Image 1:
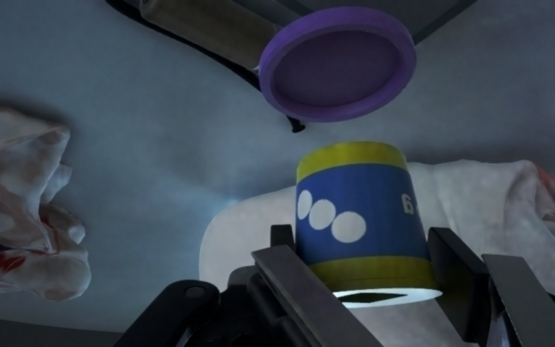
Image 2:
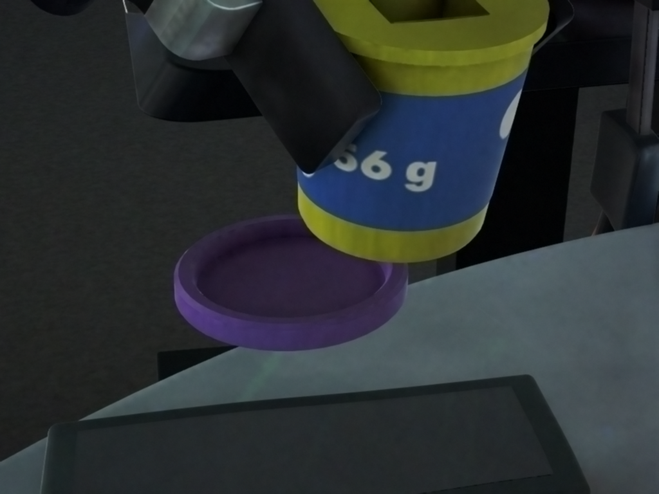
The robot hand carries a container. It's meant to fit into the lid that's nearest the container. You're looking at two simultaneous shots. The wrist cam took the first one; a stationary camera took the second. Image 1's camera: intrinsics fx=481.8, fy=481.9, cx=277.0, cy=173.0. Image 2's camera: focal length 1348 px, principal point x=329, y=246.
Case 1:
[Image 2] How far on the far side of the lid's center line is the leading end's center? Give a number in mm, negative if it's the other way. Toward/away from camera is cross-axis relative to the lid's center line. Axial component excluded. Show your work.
Image 2: leading end at x=390, y=212, lid at x=290, y=265
Image 1: leading end at x=350, y=163, lid at x=337, y=79
Let g be the gap along the axis, d the offset away from image 2's camera, and s the offset to the right in image 2
s ≈ 21.1 mm
In image 2 it looks 9.8 mm out along the axis: 0.88 g + 0.47 d - 0.02 s = 9.8
In image 1 it looks 0.3 mm across the axis (right is positive): 0.85 d + 0.52 s = 0.3
Solving: g = 18.3 mm, d = -12.6 mm
=> -12.6
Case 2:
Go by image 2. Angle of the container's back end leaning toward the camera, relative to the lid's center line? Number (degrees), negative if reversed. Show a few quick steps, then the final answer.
If it were straight, the container would be seen about 64° from end-on
It's seen about 59° from end-on
Its back end leans 64 - 59 = 5° toward the camera, so its leading end points away from the camera
=> 5
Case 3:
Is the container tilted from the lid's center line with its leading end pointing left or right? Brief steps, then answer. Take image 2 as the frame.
Leading end at x=390, y=212
30 mm back along its center line: x=403, y=77
If it were straight, that would be at x=390, y=71
The difference has a component of 11.9 px right
At about 5.27 px/mm, that's 11.9 / 5.27 = 2.3 mm
Its back end leans asin(2.3 / 30) = 4° that way, so its leading end points left
=> left
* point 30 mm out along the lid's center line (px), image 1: x=348, y=158
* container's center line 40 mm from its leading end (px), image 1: x=362, y=277
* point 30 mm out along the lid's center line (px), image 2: x=285, y=136
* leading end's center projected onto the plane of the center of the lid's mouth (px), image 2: x=390, y=292
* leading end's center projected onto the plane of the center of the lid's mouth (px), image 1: x=343, y=120
